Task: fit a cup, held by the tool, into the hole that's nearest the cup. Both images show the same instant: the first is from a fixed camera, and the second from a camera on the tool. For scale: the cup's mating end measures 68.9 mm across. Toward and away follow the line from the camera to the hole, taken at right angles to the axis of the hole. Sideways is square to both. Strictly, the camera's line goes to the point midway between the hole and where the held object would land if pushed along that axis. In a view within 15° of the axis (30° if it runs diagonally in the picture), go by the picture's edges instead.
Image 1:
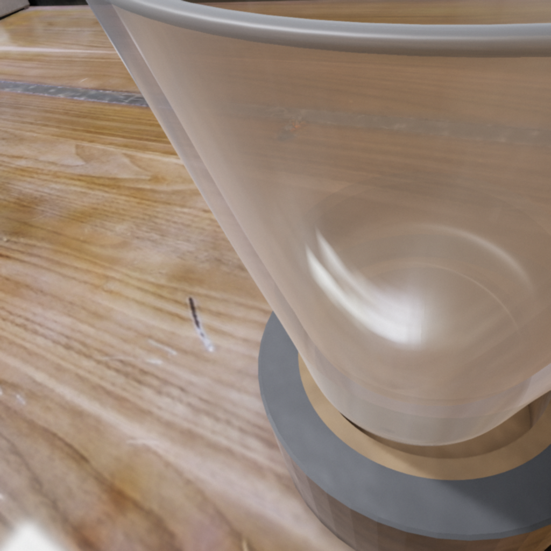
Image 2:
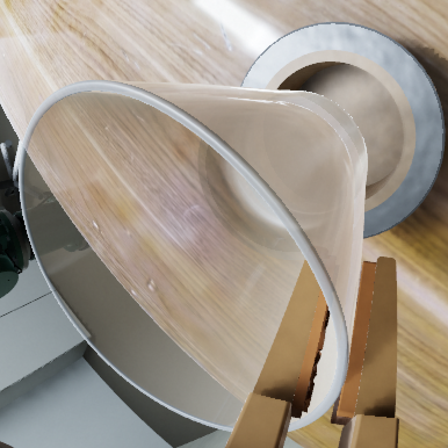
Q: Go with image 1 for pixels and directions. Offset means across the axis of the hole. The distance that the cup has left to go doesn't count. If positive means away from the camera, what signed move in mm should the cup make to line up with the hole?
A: +9.8 mm

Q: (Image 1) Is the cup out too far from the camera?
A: No

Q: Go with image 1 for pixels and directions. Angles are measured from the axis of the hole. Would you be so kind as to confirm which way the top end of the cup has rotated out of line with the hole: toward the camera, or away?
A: Toward

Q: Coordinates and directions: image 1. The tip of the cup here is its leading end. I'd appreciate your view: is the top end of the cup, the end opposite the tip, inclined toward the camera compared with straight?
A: Yes

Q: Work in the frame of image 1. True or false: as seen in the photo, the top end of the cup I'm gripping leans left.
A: False

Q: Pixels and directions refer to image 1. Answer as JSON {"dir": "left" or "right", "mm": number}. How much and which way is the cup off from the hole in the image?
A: {"dir": "left", "mm": 4.4}

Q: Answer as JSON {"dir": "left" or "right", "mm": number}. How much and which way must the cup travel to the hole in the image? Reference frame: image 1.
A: {"dir": "right", "mm": 4.4}
